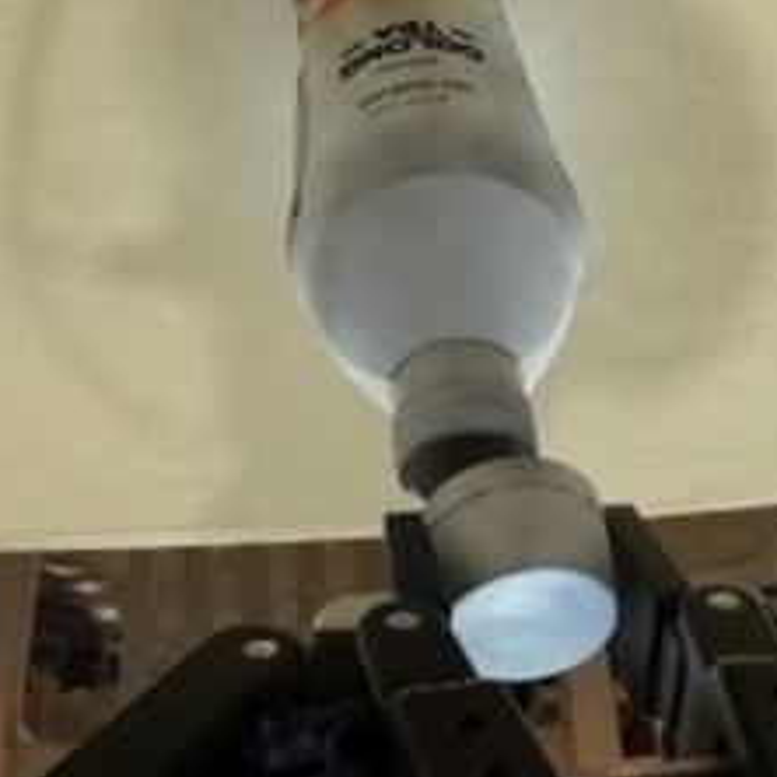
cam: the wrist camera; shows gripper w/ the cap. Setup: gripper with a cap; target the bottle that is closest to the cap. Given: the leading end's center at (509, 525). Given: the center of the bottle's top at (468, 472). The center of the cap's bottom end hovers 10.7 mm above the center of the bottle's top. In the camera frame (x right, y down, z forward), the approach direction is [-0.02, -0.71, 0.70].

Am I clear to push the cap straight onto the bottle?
No. Tilt the cap's tail end 8° farther from the camera, pivoting on its leading end. Move the cap 5.9 mm left and 3.1 mm closer to the camera. Then slide it straight on.
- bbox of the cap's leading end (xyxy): [417, 455, 601, 587]
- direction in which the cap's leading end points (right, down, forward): [-0.02, -0.60, 0.80]
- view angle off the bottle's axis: 51°
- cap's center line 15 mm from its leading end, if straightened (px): (520, 598)
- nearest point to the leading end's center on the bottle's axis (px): (474, 520)
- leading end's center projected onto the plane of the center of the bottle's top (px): (502, 478)
